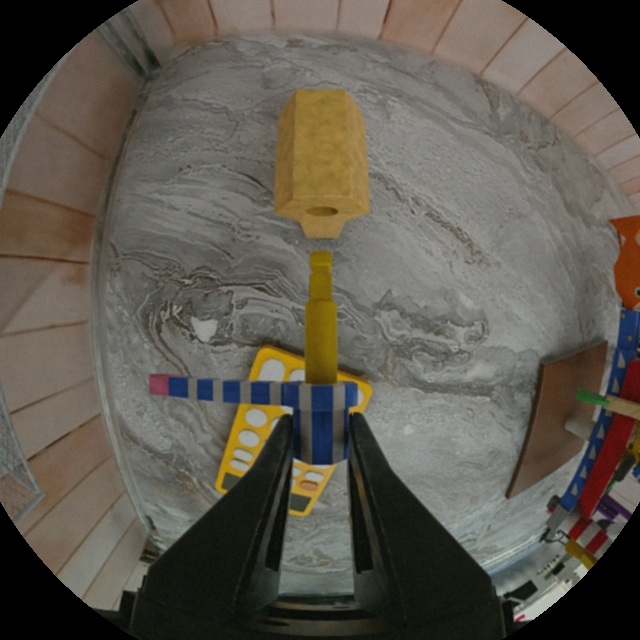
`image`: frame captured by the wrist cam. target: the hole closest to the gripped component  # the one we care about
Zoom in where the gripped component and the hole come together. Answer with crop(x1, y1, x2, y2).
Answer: crop(210, 170, 410, 370)
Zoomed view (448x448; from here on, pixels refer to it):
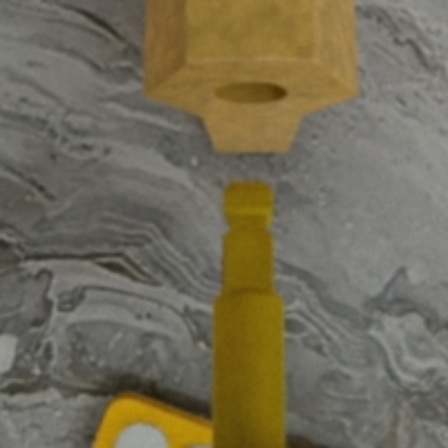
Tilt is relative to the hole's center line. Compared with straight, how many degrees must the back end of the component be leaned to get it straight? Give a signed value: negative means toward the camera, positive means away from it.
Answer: +16°
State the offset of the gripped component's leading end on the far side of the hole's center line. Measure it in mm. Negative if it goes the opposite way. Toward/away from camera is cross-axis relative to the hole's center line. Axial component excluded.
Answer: -10.1
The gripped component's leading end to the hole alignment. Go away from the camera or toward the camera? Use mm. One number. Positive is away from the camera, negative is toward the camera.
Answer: 10.1
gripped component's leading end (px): (248, 187)
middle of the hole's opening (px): (251, 93)
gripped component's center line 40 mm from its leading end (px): (248, 414)
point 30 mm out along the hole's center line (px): (252, 239)
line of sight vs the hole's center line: 72 degrees
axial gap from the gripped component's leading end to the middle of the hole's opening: 21.1 mm
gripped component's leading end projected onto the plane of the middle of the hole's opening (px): (247, 77)
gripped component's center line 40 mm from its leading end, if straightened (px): (249, 407)
